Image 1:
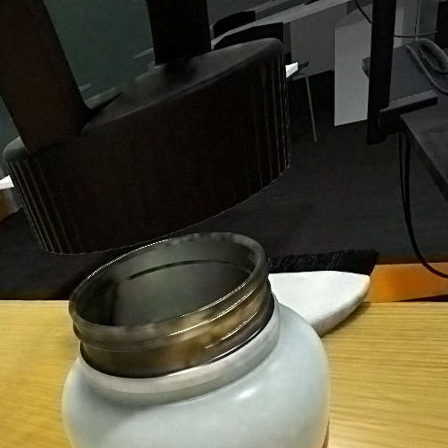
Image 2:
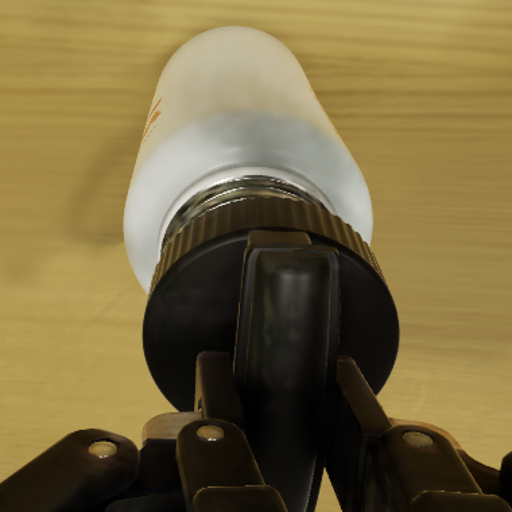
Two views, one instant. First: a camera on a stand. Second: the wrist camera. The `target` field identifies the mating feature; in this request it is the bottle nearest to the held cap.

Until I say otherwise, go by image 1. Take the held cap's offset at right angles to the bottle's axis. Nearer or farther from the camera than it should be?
farther
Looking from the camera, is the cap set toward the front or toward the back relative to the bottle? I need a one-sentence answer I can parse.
It is set toward the back.
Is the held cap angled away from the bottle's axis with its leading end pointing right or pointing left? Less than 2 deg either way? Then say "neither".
neither
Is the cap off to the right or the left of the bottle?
It's off to the right.
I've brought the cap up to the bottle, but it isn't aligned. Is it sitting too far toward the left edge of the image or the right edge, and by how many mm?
The right edge, 3.5 mm
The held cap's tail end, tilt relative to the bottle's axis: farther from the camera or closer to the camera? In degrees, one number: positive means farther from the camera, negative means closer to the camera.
1
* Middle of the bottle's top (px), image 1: (160, 274)
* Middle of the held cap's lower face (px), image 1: (155, 196)
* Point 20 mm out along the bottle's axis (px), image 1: (143, 204)
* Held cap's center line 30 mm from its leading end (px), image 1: (122, 60)
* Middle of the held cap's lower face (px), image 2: (264, 303)
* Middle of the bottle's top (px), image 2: (252, 280)
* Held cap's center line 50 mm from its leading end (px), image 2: (274, 409)
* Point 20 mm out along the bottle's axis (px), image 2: (256, 312)
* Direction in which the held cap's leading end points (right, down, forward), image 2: [0.11, -0.45, 0.89]
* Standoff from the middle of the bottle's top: 20.5 mm
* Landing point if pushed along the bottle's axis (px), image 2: (259, 271)
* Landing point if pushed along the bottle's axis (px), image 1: (171, 269)
